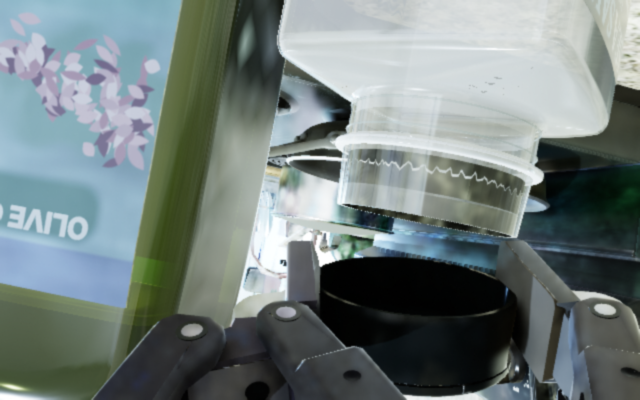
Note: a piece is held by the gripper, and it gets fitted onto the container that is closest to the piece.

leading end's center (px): (411, 282)
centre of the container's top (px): (424, 221)
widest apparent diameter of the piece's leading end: 208 px
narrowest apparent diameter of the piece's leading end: 59 px
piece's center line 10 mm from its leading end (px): (408, 317)
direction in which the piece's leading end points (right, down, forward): [0.05, -0.99, -0.16]
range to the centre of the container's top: 16.4 cm
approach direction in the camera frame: [0.18, -0.98, 0.05]
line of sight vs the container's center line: 87°

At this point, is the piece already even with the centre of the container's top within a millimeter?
no
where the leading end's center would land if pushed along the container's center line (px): (422, 221)

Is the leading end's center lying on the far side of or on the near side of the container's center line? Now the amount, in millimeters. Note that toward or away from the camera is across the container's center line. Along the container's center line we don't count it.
Hard to tell from this view: probably between 6.0 mm to the near side and 18.0 mm to the far side. I'd look again from closer, or from another side.

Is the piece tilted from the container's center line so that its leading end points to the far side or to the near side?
near side

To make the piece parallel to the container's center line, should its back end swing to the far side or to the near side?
near side

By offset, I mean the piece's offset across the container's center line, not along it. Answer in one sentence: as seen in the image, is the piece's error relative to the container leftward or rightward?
Its error is leftward.

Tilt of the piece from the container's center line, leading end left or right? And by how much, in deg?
left, 5°

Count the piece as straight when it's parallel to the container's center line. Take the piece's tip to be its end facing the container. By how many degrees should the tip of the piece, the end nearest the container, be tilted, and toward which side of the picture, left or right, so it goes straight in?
5° to the right
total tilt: 14°
